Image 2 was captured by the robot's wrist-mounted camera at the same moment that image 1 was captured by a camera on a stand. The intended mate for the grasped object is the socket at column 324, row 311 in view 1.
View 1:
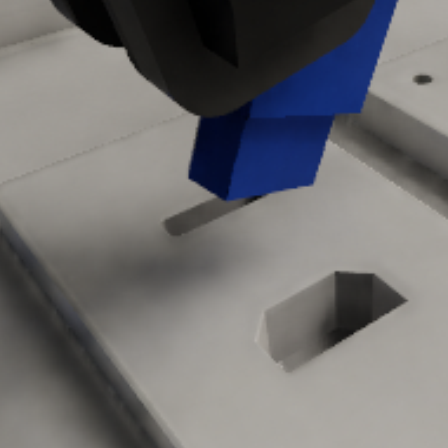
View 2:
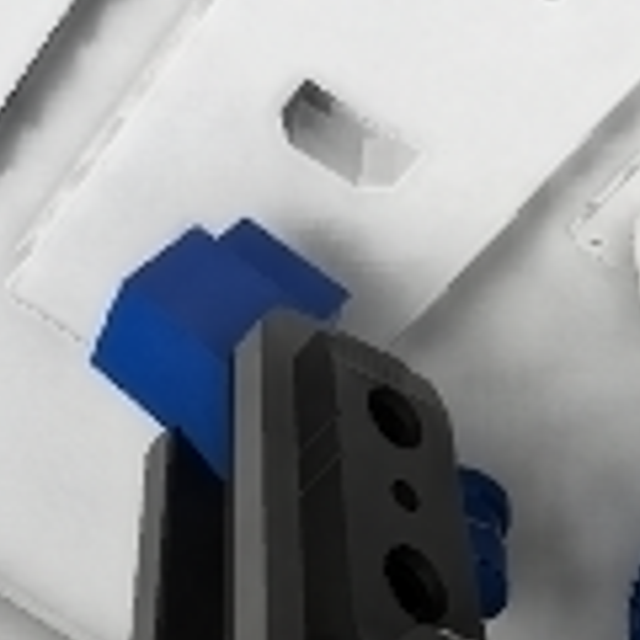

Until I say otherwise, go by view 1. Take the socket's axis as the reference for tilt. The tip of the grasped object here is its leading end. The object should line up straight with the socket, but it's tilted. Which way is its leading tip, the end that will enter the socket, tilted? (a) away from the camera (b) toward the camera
b
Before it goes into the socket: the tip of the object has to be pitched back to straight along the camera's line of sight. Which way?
Away from the lens
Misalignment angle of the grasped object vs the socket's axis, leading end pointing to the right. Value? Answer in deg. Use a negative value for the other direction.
-19.7
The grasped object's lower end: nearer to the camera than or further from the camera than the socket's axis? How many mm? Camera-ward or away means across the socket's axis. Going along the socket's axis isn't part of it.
further, 10.3 mm
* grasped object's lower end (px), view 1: [248, 178]
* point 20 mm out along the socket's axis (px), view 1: [319, 177]
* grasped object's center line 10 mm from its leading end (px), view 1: [269, 96]
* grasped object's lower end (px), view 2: [285, 278]
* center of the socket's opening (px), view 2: [343, 142]
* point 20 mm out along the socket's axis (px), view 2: [329, 244]
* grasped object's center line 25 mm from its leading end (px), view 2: [182, 375]
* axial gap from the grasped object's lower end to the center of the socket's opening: 13.5 mm
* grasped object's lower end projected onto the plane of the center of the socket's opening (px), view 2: [298, 209]
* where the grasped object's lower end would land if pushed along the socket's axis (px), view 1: [259, 261]
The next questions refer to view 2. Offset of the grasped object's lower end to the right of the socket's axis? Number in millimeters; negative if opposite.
-4.6
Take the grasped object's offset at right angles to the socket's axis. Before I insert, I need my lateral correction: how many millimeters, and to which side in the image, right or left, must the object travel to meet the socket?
4.6 mm, right
